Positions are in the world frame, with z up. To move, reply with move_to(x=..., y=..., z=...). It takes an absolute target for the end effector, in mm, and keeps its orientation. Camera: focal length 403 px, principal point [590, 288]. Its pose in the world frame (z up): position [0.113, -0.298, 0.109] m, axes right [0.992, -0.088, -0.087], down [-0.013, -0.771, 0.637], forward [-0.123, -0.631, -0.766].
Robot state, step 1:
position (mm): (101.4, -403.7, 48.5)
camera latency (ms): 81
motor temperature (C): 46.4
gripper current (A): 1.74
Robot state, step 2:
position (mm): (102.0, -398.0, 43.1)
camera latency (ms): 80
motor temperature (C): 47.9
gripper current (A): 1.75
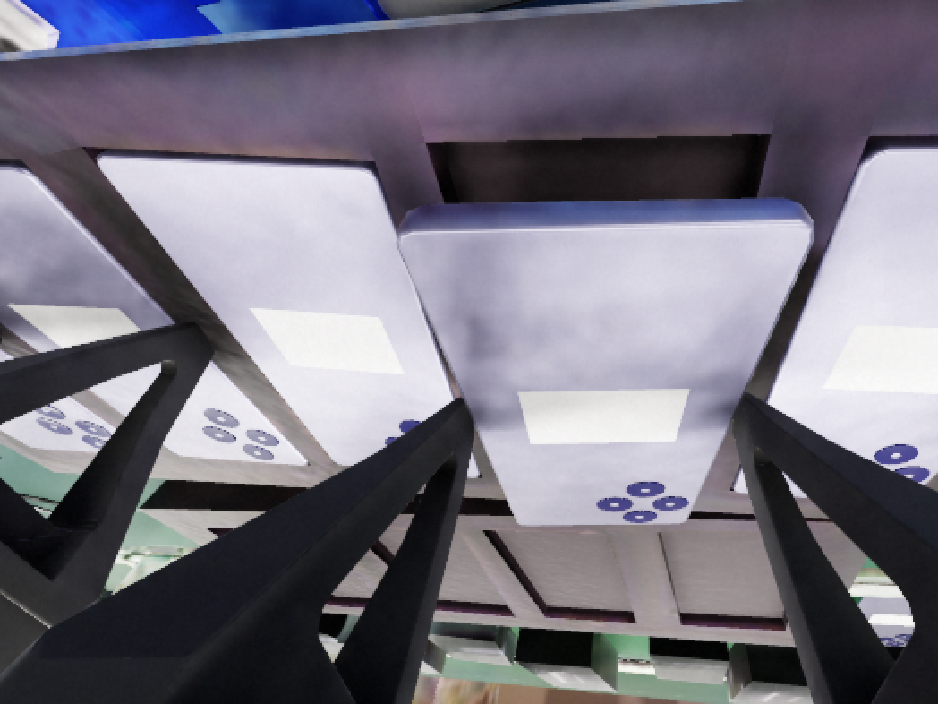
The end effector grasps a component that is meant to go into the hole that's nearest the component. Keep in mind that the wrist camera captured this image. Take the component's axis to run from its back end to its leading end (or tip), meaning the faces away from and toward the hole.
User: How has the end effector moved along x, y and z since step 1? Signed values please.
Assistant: (0.6, 5.7, -5.4)
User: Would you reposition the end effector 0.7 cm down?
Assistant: move_to(x=102.0, y=-398.0, z=36.1)
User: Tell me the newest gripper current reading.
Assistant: 1.75 A
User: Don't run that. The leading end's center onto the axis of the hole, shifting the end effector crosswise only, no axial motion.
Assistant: move_to(x=101.7, y=-394.8, z=43.1)
